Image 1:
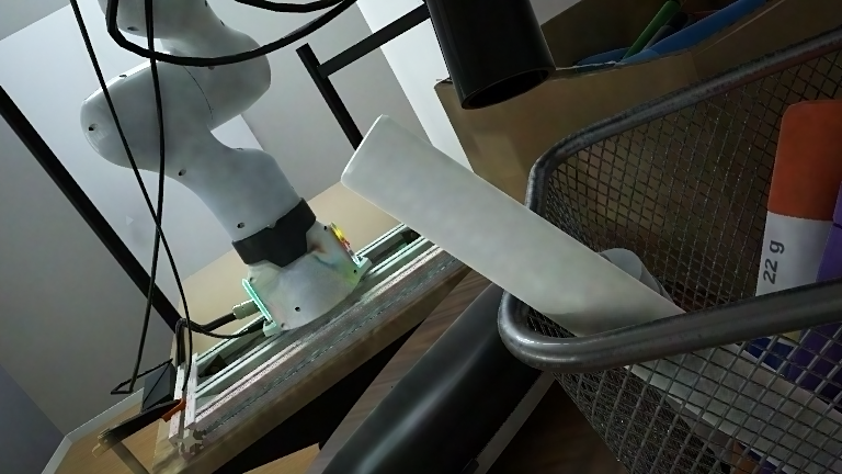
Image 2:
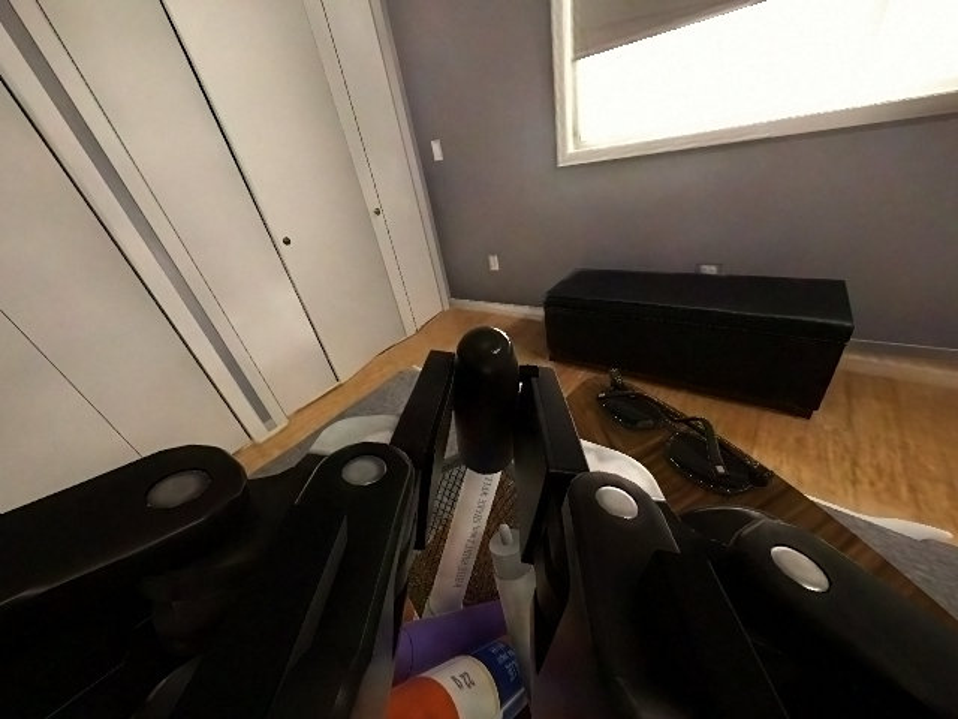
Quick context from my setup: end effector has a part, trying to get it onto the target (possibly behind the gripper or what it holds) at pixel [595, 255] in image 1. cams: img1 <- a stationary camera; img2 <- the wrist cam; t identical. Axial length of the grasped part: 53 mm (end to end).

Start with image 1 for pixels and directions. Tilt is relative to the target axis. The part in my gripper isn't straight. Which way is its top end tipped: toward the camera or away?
Away from the camera.
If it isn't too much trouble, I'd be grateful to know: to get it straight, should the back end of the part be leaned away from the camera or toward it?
Toward
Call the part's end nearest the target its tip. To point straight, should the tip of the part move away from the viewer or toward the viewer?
away
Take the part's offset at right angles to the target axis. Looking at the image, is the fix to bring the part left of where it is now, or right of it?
The fix is to bring it right.
